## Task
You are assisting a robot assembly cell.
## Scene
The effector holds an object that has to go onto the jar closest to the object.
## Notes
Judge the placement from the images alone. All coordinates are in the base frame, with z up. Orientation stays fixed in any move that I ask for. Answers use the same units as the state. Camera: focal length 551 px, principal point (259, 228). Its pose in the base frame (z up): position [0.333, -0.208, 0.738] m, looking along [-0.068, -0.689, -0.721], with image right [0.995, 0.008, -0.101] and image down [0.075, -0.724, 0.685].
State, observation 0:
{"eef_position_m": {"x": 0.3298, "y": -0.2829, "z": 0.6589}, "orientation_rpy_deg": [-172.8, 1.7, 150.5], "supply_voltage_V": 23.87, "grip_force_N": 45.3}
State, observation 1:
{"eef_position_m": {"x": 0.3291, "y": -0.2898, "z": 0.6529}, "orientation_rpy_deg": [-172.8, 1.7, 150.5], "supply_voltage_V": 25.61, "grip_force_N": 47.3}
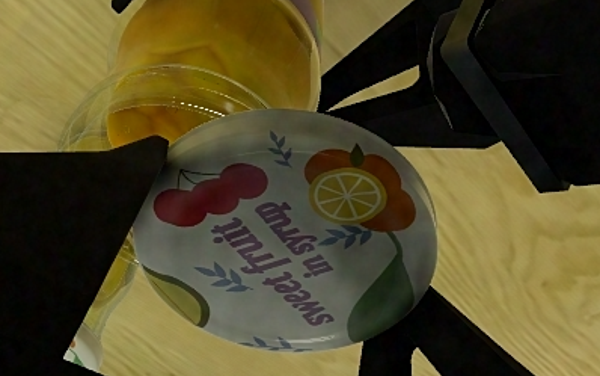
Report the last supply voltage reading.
25.61 V
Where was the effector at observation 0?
{"x": 0.3298, "y": -0.2829, "z": 0.6589}
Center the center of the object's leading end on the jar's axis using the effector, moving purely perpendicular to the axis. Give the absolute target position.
{"x": 0.3041, "y": -0.2920, "z": 0.6529}
